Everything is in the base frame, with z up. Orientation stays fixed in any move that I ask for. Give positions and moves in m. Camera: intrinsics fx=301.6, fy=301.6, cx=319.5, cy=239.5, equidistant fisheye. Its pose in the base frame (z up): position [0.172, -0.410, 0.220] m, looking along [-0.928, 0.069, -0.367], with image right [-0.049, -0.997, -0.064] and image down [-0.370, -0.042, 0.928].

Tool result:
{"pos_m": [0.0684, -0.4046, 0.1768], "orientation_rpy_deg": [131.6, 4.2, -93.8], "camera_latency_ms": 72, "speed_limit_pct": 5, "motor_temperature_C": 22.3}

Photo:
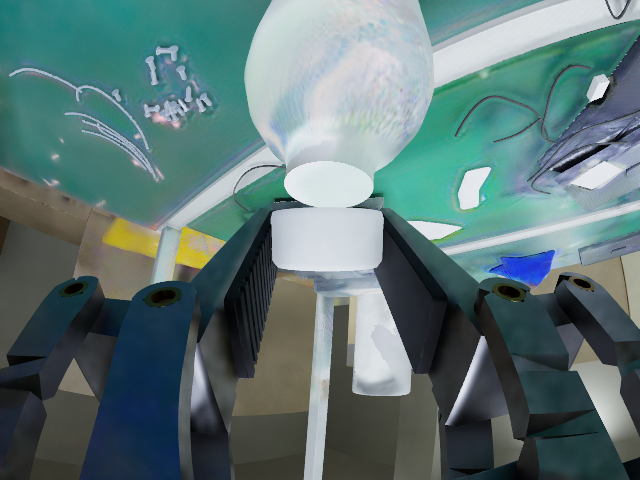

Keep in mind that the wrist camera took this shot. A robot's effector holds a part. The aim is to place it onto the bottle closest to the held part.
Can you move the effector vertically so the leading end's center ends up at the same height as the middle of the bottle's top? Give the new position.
[0.0684, -0.4046, 0.1671]
